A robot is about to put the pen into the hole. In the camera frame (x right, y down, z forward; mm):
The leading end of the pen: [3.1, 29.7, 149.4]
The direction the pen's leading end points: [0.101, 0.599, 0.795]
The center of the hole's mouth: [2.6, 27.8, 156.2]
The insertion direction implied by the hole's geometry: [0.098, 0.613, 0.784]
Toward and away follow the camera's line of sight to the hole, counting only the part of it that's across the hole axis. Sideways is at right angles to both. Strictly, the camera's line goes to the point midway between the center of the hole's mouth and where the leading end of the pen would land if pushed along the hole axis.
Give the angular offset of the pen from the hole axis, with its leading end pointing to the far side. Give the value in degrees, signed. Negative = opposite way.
1
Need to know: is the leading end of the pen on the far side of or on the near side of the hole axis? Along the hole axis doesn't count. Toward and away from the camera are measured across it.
near side
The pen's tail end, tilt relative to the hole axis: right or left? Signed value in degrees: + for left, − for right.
0
